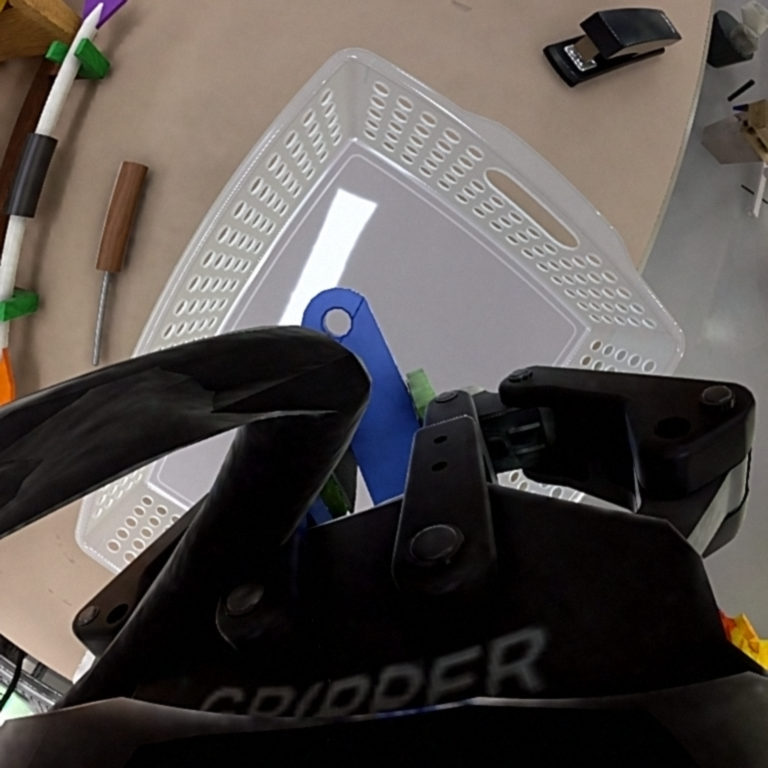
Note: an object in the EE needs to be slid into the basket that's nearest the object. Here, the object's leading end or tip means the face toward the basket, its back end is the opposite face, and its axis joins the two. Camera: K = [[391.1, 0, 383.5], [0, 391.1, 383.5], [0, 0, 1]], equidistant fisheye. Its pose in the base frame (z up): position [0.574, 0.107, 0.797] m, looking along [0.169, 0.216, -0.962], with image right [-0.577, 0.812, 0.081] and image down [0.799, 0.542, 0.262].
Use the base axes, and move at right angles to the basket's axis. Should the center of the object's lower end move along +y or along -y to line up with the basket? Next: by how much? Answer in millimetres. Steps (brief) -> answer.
Move right ≈ -10.7 mm, along [-0.65, 0.76, 0.00]
Move farther from the camera ≈ 19.1 mm, along [0.76, 0.65, 0.00]
y: -10.7 × 0.76 + 19.1 × 0.65 = 4.3 mm
=> +y, 4.3 mm
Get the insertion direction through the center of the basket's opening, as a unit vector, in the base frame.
[0.00, 0.00, -1.00]
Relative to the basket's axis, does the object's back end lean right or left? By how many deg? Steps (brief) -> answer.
Leading end at [382, 433]
10 mm back along its center line: [382, 444]
If it were straight, that would be at [384, 444]
The difference has a component of 2.2 px left
At about 2.85 px/mm, that's 2.2 / 2.85 = 0.8 mm
Its back end leans asin(0.8 / 10) = 5° that way, so its leading end points right
=> Left, 5°
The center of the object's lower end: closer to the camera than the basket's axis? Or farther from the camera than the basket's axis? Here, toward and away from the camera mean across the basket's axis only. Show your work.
Leading end at [382, 433], basket at [359, 468]
Gap along the axis ≈ 10.5 mm
Pushed straight in, it lands at [380, 423]
Its miss has a component of 42.4 px closer to the camera
Scale that way ≈ 2.22 px/mm
Offset = 42.4 / 2.22 = 19.1 mm
=> Closer
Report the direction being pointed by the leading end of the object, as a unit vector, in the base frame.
[-0.03, 0.08, -1.00]
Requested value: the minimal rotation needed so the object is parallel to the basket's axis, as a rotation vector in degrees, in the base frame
[-4, -2, 0]
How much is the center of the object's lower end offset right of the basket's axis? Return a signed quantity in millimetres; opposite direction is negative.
10.7
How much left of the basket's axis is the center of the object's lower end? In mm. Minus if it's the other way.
-10.7
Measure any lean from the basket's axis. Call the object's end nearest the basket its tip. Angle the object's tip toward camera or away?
toward
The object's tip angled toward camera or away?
away
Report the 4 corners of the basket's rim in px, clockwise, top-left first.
[350, 55], [680, 345], [372, 685], [80, 543]
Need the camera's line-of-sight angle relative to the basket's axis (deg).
28°
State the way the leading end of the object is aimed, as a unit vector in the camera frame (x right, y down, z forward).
[0.00, -0.24, 0.97]
